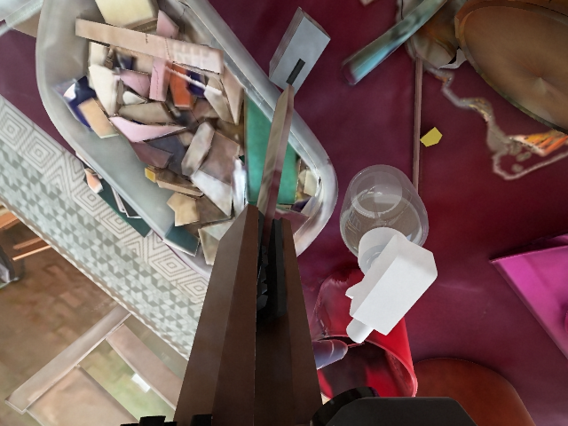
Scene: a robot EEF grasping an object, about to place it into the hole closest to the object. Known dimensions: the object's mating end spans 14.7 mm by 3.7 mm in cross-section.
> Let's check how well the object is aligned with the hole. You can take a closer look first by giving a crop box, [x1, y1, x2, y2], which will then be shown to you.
[190, 10, 340, 160]
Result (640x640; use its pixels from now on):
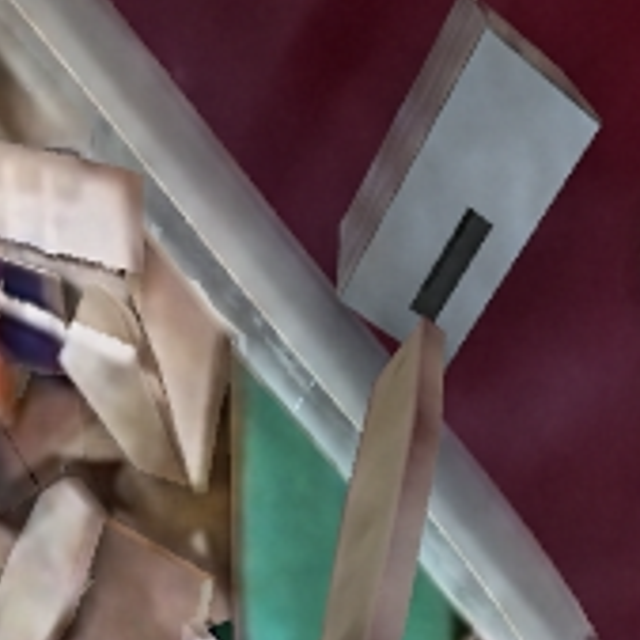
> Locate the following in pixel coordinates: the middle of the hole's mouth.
[450, 267]
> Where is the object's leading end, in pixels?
[408, 356]
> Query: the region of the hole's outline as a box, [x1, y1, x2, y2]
[408, 206, 493, 325]
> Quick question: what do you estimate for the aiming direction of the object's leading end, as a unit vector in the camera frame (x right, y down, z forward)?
[0.11, -0.84, 0.53]
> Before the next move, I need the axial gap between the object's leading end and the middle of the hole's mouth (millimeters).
13 mm
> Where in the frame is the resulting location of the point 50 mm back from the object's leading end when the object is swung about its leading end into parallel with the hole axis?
[424, 531]
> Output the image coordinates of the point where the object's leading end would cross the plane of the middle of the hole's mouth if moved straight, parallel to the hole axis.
[405, 325]
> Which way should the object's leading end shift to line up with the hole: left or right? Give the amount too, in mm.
right, 8 mm
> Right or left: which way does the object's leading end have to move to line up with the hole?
right
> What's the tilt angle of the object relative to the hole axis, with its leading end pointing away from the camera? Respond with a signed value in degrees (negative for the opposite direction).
-10.1
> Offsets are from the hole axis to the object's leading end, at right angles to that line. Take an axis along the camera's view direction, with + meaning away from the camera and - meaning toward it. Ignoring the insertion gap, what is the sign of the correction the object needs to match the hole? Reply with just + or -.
-
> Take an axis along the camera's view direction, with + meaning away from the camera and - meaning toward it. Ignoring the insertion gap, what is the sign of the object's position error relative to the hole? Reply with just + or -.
+
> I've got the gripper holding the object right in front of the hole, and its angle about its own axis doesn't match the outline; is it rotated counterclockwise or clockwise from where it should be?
It's rotated 3.3° clockwise from where it should be.
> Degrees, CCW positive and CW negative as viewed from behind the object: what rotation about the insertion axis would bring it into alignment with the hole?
3.3°
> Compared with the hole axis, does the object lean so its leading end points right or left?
right
